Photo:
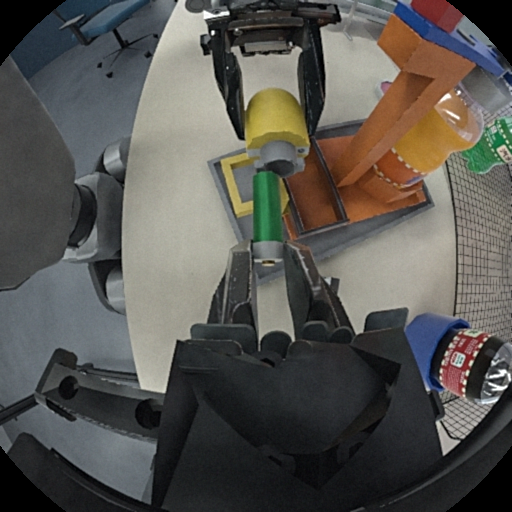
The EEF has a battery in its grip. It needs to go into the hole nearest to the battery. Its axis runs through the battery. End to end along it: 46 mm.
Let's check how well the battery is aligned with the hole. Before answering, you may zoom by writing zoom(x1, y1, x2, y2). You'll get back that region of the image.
zoom(170, 160, 310, 300)
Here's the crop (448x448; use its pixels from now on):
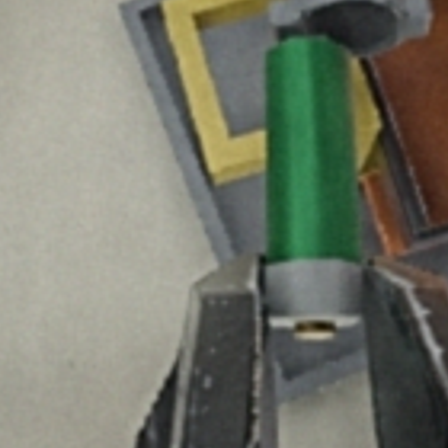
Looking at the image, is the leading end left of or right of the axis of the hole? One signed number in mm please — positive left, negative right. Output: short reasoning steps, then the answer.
Leading end at [306, 55], hole at [351, 30]
Gap along the axis ≈ 3.0 mm
Pushed straight in, it lands at [305, 40]
Its miss has a component of 45.9 px left
Scale that way ≈ 6.08 px/mm
Offset = 45.9 / 6.08 = 7.5 mm
Answer: +7.5
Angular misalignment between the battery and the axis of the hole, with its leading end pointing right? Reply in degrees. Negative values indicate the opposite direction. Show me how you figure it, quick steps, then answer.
Leading end at [306, 55]
30 mm back along its center line: [312, 230]
If it were straight, that would be at [316, 229]
The difference has a component of 4.2 px left
At about 6.6 px/mm, that's 4.2 / 6.6 = 0.6 mm
Its rear end leans asin(0.6 / 30) = 1° that way, so its leading end points right
Answer: +1
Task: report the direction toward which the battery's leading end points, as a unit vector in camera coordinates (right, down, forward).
[-0.02, -0.99, 0.14]
